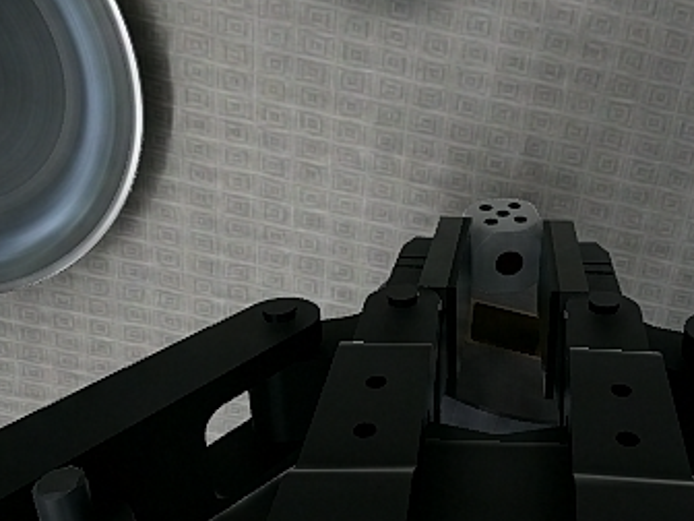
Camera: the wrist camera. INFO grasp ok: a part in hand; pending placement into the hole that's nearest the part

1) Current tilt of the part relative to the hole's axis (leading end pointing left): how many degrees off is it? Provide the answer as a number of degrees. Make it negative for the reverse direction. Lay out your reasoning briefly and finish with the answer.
Leading end at (501, 275)
10 mm back along its center line: (502, 238)
If it were straight, that would be at (513, 237)
The difference has a component of 10.2 px left
At about 4.38 px/mm, that's 10.2 / 4.38 = 2.3 mm
Its rear end leans asin(2.3 / 10) = 13° that way, so its leading end points right
Answer: -13
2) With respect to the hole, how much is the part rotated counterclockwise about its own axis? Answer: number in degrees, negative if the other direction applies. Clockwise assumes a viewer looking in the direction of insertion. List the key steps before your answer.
Across its leading end, its midline runs from (467, 278) to (535, 272)
Matched to the hole, that would run from (466, 274) to (536, 276)
So it's rolled about 13° counterclockwise
Answer: +13
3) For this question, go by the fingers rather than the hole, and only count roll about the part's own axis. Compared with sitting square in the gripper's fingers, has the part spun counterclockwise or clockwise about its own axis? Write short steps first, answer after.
Across its leading end, its midline runs from (467, 278) to (535, 272)
Square in the fingers, that would run from (466, 274) to (536, 276)
So it's rolled about 13° counterclockwise
Answer: counterclockwise
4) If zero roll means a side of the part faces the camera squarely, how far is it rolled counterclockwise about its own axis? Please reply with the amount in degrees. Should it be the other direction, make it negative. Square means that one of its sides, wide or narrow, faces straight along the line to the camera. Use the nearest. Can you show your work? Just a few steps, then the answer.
Across its leading end, its midline runs from (467, 278) to (535, 272)
Square to the camera, that would run from (466, 274) to (536, 276)
So it's rolled about 12° counterclockwise
Answer: +12
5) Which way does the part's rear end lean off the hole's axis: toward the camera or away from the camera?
toward
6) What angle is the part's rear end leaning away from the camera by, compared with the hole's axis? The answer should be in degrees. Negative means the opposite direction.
-9
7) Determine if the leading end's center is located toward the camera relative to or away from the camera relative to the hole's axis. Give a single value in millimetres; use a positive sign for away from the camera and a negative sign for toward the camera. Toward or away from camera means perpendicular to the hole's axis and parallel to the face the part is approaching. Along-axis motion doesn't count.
+1.4
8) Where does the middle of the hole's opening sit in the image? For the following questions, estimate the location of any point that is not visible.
(510, 329)
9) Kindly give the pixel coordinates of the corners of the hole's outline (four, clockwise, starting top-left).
(474, 301), (546, 319), (549, 359), (470, 340)
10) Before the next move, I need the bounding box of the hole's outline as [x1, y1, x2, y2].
[470, 301, 549, 359]
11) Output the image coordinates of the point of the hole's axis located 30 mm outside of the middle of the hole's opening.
(547, 216)
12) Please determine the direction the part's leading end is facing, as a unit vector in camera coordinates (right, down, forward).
[-0.02, 0.87, 0.49]
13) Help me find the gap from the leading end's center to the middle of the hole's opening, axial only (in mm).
12.0 mm
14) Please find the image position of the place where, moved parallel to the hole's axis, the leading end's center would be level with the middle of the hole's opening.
(488, 318)
